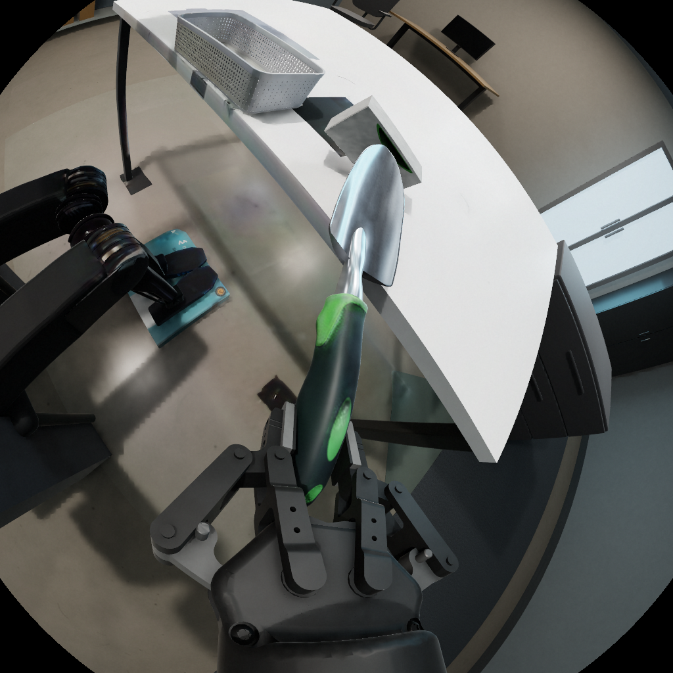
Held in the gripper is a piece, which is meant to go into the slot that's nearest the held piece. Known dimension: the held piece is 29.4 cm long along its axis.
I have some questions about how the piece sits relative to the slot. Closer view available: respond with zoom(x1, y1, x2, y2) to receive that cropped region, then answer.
zoom(220, 50, 480, 310)
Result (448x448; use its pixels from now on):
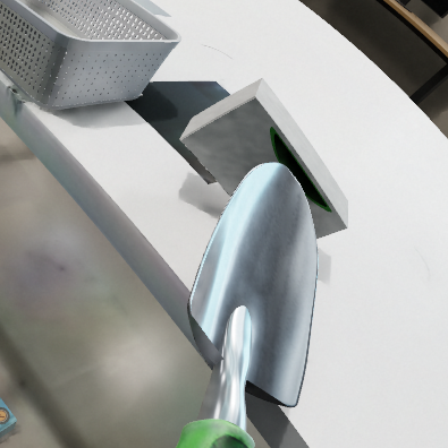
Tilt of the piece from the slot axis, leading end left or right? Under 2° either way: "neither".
Right
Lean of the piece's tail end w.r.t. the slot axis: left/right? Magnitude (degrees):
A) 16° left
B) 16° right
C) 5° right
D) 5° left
D
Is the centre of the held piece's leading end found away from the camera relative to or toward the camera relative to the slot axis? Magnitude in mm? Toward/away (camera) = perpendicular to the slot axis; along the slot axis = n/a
Toward, 5.5 mm
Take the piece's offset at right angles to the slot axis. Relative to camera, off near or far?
Near
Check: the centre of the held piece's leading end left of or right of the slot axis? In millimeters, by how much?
Left, 1.7 mm
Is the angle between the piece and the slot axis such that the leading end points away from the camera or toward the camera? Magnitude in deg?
Toward, 8°
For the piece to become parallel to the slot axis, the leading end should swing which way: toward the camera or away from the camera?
Away
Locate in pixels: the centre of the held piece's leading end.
(293, 174)
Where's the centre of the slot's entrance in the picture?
(296, 173)
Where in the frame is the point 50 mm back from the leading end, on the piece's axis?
(274, 233)
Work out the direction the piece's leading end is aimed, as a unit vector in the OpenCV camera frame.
[0.28, -0.93, 0.24]
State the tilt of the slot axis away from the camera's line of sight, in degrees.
29°
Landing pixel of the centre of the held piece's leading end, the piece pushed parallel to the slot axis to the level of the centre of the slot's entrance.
(294, 165)
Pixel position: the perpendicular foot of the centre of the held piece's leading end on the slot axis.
(294, 183)
